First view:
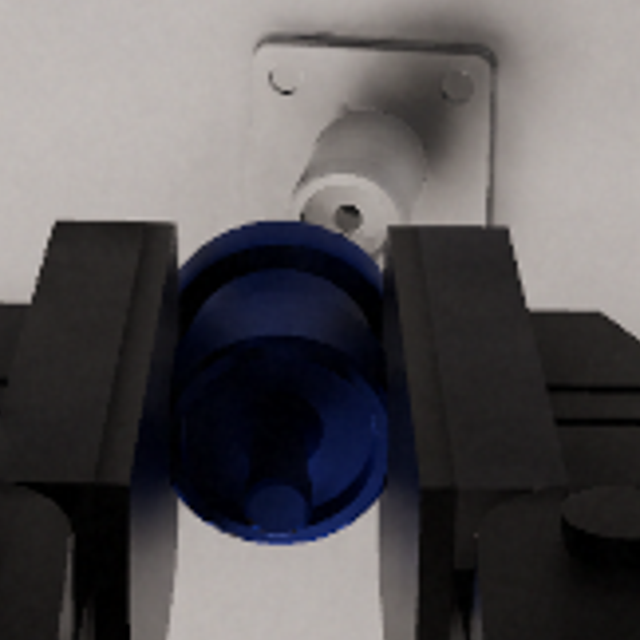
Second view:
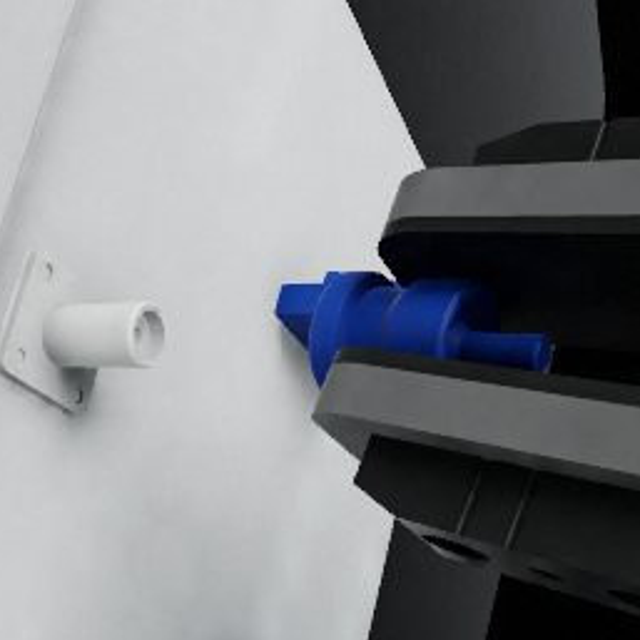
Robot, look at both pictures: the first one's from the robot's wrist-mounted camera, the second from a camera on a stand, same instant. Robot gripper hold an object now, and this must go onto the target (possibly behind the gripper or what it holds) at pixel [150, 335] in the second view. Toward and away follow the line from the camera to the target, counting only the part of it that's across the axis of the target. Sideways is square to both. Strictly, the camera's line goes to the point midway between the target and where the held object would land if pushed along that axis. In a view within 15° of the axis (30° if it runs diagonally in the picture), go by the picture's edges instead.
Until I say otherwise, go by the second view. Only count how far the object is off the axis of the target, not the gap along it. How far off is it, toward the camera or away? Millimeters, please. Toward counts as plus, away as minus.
-2.1 mm

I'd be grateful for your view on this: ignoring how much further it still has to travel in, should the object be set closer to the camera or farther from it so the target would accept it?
closer

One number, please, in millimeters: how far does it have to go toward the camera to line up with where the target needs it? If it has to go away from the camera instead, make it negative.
+2.1 mm

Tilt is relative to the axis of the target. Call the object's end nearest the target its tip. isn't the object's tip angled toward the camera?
no

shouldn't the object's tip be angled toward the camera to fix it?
yes

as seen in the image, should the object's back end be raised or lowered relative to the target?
it should be raised.

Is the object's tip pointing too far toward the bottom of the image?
No

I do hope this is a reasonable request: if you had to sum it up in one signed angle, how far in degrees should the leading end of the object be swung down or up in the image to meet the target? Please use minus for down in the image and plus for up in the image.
-4.3°
